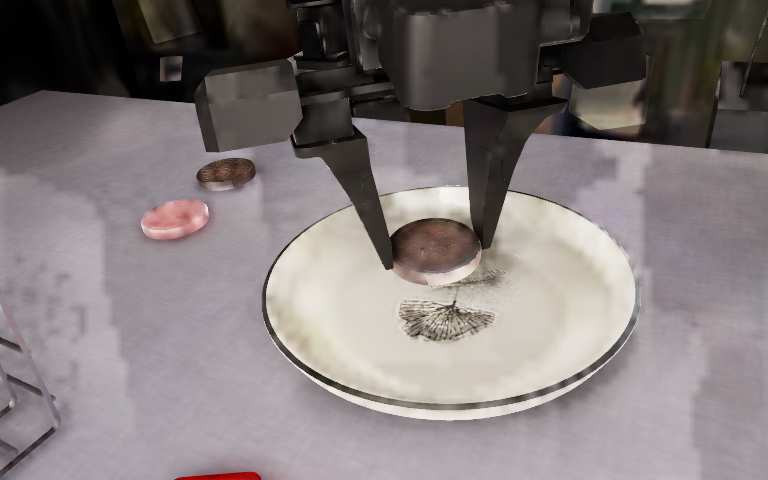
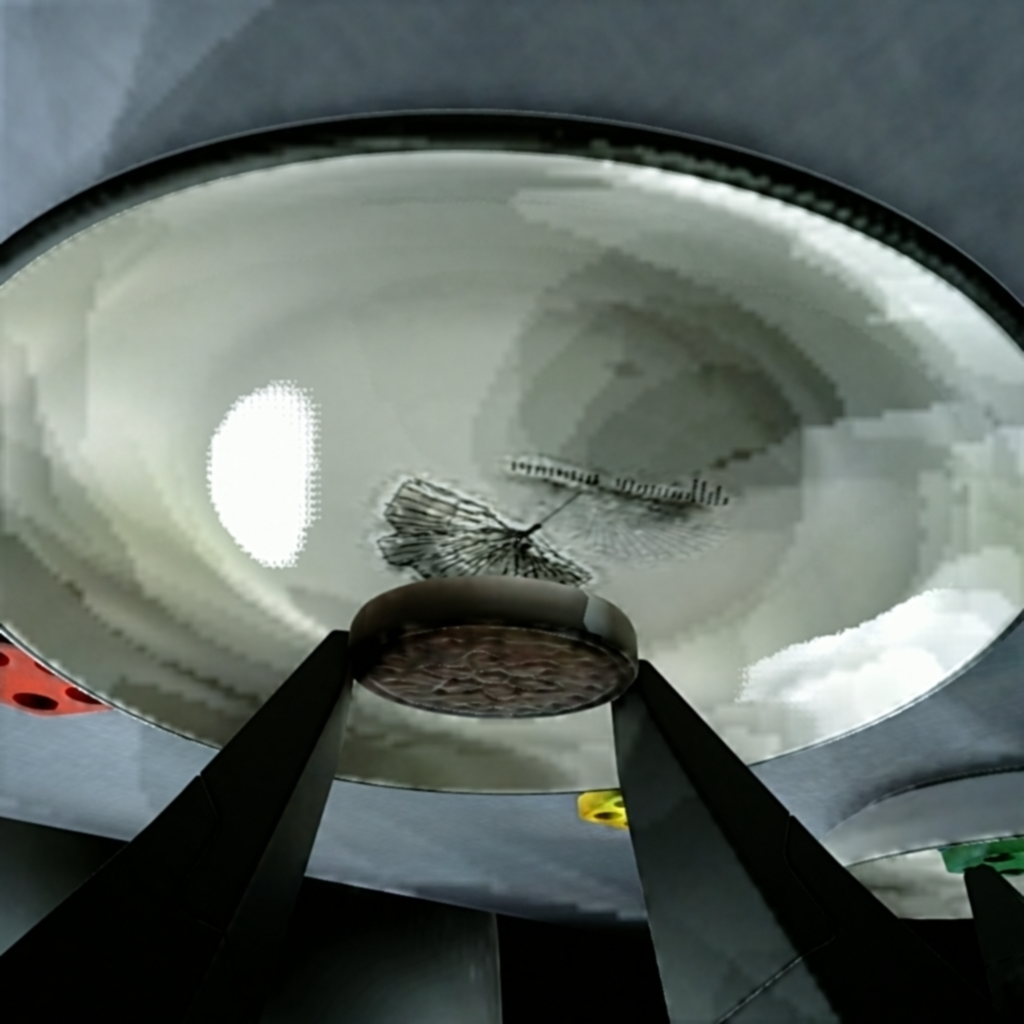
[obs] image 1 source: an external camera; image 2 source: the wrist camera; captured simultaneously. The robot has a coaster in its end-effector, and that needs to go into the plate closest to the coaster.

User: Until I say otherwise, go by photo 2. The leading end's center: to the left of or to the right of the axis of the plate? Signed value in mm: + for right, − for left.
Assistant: -1

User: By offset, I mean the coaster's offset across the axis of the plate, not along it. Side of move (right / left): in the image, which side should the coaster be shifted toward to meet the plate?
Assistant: Right

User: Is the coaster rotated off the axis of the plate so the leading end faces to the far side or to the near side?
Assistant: near side

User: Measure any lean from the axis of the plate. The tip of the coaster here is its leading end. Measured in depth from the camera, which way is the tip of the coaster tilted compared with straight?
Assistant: Toward the camera

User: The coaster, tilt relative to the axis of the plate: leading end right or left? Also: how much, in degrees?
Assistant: right, 1°

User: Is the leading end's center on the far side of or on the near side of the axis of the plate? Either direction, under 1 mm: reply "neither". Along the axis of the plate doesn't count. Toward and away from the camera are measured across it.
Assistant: near side
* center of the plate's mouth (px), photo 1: [443, 269]
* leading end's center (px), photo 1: [433, 255]
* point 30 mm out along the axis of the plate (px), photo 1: [440, 216]
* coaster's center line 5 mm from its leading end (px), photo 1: [433, 247]
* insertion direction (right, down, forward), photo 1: [0.09, 0.84, 0.53]
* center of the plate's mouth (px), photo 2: [497, 646]
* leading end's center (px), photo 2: [493, 635]
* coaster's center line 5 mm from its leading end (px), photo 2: [492, 663]
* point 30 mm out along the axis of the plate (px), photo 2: [493, 823]
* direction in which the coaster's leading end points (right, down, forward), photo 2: [0.03, -0.84, 0.55]
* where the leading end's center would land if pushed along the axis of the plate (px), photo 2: [494, 619]
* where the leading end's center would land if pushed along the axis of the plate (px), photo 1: [433, 260]

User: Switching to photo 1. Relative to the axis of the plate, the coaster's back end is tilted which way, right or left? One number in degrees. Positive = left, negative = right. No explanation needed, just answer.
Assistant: -1
